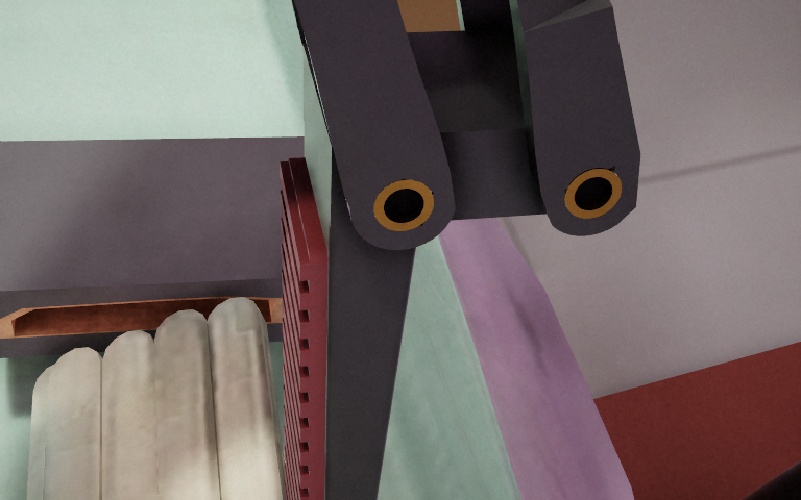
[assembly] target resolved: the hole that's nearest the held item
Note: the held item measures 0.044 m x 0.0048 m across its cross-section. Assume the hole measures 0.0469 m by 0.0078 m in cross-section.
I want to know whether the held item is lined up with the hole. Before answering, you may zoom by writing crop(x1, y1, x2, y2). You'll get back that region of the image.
crop(10, 90, 420, 500)
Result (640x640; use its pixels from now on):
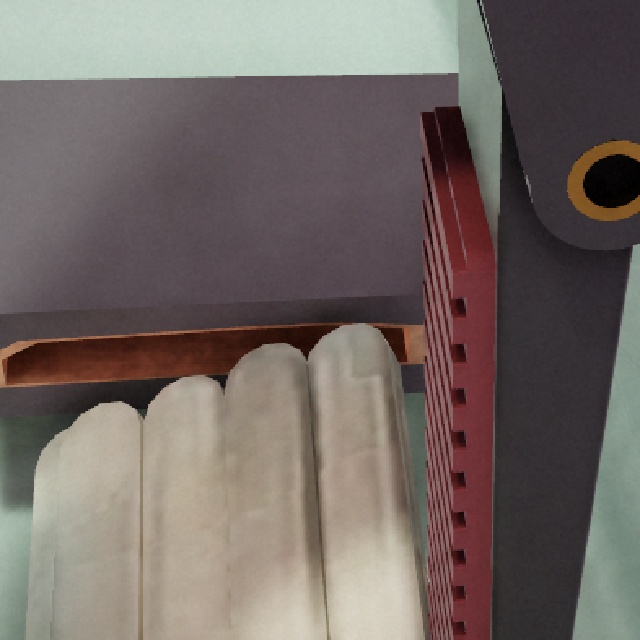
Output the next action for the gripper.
Twist the held item 24 degrees clockwise, as seen from its rear end. Then slide it straight in.
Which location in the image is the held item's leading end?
(214, 375)
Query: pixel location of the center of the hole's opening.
(211, 352)
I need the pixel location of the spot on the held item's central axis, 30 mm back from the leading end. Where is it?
(221, 592)
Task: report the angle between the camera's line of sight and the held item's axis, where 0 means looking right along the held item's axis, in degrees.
50 degrees
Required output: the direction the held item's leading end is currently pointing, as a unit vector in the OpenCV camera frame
[-0.18, -0.71, 0.68]
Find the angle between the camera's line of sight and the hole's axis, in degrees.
50 degrees
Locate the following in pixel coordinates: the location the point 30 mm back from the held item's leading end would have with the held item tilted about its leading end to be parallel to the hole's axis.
(224, 595)
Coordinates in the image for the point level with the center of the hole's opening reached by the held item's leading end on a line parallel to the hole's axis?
(213, 356)
